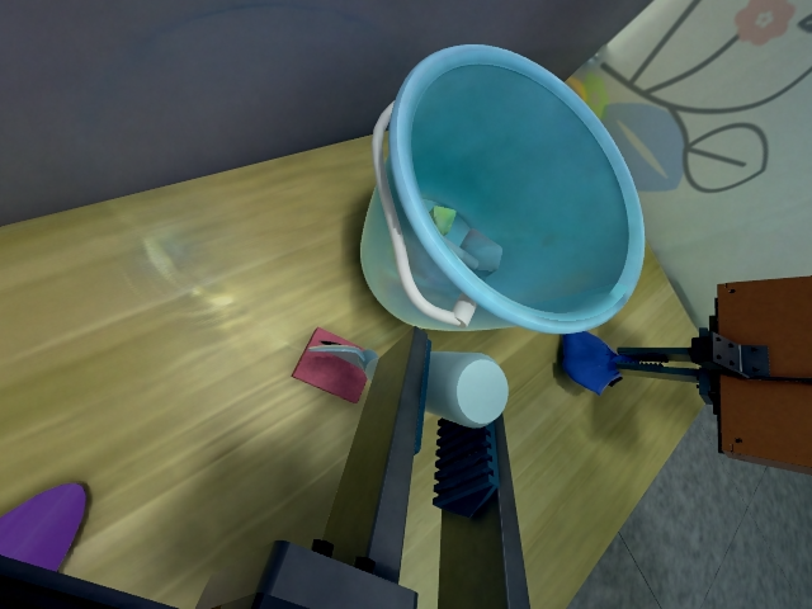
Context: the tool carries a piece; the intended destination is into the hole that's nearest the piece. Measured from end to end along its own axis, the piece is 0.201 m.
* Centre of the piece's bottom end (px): [340, 357]
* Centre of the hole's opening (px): [342, 348]
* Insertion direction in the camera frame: [-0.38, 0.21, 0.90]
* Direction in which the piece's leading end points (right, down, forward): [-0.40, 0.13, 0.91]
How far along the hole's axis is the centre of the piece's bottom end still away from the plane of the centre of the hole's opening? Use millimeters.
Unclear when looking along the axis: probably 0 to 27 mm. A side view would help.
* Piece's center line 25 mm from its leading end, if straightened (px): [347, 355]
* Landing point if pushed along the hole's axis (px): [336, 358]
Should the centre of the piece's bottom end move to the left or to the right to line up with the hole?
Right
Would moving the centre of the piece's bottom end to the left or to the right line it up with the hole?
Right
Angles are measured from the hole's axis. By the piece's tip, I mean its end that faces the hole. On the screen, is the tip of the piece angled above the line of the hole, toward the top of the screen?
Yes
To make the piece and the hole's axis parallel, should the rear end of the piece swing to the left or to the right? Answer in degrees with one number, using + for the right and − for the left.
-1
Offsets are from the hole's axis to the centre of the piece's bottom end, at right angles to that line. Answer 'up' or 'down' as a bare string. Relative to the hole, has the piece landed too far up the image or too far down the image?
down
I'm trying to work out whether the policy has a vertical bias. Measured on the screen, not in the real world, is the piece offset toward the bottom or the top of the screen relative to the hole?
Bottom
